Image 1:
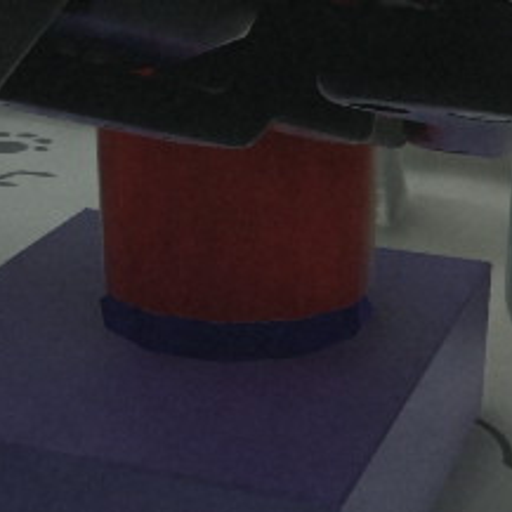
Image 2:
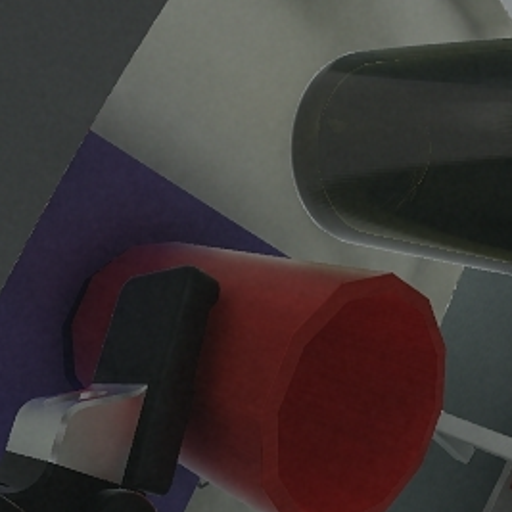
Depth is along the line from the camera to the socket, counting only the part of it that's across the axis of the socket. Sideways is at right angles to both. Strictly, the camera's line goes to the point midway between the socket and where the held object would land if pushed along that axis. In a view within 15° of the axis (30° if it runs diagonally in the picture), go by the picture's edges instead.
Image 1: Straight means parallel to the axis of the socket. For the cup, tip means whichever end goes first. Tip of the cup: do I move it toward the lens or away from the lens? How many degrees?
Away from the lens, 5°
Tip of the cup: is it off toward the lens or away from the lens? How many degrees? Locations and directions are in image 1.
Toward the lens, 5°
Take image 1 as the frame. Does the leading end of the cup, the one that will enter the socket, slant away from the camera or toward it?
toward
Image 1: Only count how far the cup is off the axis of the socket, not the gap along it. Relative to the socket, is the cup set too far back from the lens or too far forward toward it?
Too far back from the lens, 2 mm.
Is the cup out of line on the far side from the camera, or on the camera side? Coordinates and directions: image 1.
On the far side from the camera, 2 mm.
